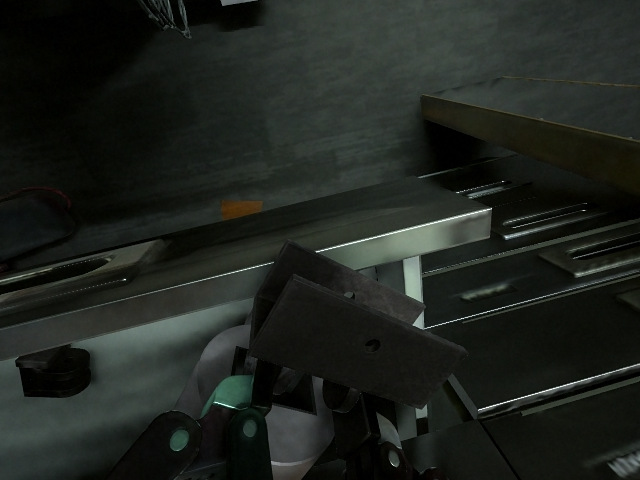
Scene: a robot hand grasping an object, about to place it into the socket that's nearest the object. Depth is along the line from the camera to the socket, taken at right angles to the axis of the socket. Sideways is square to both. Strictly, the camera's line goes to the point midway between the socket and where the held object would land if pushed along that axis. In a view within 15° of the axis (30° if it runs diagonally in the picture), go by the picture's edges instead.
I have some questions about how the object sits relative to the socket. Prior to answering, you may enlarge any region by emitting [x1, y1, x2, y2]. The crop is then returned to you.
[170, 200, 450, 480]
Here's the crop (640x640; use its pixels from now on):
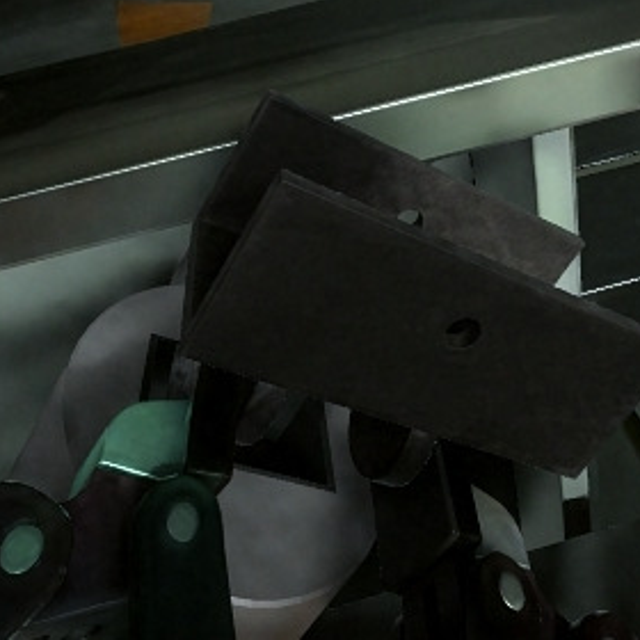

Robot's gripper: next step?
Tilt the object's tail end 3.3 degrees towards the camera, pivoting on its leading end. Move the object 12.3 mm left and 16.8 mm away from the camera. Then guide it straight in.

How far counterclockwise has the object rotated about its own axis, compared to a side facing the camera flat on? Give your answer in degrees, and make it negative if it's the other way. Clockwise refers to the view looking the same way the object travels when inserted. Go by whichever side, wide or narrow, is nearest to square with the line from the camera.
32.0
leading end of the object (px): (294, 436)
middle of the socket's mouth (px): (239, 409)
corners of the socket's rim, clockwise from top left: (158, 338), (315, 385), (327, 486), (141, 440)
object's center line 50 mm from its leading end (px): (430, 231)
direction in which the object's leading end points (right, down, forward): [-0.49, 0.84, 0.22]
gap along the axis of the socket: 19.1 mm
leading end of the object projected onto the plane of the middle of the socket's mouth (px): (249, 500)
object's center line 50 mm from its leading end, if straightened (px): (432, 239)
